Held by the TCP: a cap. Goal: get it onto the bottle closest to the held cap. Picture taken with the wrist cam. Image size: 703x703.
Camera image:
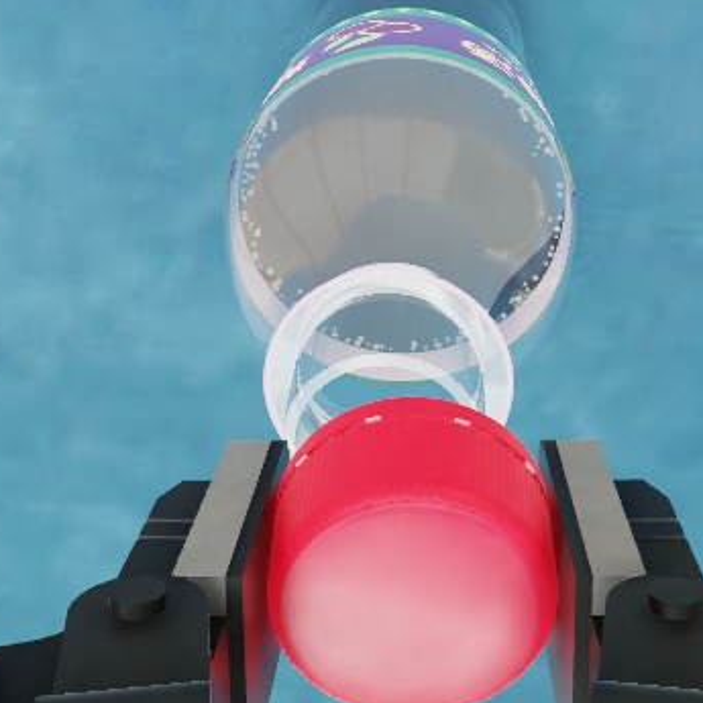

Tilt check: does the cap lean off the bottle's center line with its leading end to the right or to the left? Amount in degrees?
left, 1.5°
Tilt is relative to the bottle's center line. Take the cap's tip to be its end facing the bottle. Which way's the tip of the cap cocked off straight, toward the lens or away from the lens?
Toward
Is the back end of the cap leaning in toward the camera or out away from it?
away
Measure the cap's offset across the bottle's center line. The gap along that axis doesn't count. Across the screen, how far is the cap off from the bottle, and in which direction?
3.7 mm to the right
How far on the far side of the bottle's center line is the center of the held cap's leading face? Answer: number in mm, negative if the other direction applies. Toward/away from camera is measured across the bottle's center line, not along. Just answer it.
1.9
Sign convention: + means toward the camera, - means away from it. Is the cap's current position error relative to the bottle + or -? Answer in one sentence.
The error is -.
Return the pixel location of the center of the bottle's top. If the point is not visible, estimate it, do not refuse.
(384, 447)
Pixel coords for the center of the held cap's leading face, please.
(412, 512)
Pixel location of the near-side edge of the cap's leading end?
(420, 396)
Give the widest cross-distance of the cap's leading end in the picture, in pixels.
270 px
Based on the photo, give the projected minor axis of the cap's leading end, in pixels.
223 px
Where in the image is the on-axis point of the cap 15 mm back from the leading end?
(412, 601)
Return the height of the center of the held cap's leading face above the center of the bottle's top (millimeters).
11.2 mm
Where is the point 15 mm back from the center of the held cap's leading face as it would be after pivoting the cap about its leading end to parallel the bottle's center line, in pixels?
(409, 592)
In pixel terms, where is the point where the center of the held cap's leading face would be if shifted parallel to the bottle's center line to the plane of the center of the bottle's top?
(414, 462)
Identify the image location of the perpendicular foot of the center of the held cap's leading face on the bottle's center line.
(380, 496)
